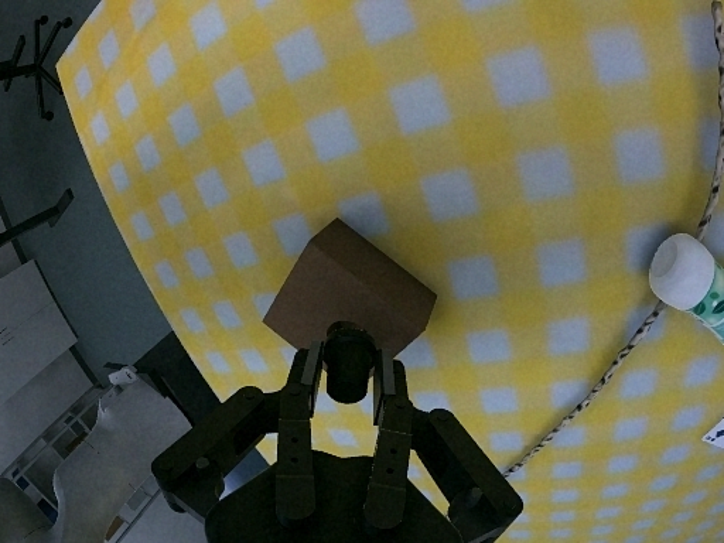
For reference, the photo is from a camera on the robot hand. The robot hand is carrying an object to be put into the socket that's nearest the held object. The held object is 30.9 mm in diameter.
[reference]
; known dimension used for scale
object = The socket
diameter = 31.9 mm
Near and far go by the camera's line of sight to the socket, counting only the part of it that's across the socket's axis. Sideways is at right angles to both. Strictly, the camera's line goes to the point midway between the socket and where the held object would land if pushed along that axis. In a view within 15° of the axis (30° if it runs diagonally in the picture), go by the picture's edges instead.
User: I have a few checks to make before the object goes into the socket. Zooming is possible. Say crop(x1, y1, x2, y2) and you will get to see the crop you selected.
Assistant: crop(310, 240, 500, 430)
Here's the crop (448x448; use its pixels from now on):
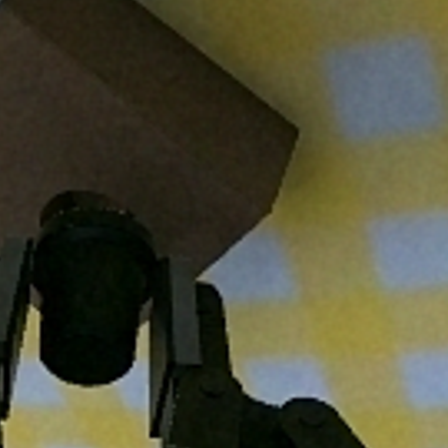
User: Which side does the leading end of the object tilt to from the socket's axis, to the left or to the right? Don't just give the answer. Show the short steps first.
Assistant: Leading end at (95, 255)
30 mm back along its center line: (86, 350)
If it were straight, that would be at (42, 341)
The difference has a component of 41.8 px to the right
At about 4.7 px/mm, that's 41.8 / 4.7 = 8.9 mm
Its tail end leans asin(8.9 / 30) = 17° that way, so its leading end points to the left
Answer: Left
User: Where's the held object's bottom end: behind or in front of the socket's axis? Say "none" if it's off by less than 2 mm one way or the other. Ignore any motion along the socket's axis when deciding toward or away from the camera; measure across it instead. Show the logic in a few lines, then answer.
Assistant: Leading end at (95, 255), socket at (94, 239)
Gap along the axis ≈ 18.9 mm
Pushed straight in, it lands at (123, 208)
Its miss has a component of 41.4 px toward the viewer
Scale that way ≈ 2.73 px/mm
Offset = 41.4 / 2.73 = 15.2 mm
Answer: In front
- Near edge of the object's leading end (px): (121, 209)
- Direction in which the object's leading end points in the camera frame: [0.04, -0.51, 0.86]
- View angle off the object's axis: 43°
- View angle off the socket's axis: 46°
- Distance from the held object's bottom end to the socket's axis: 15.3 mm
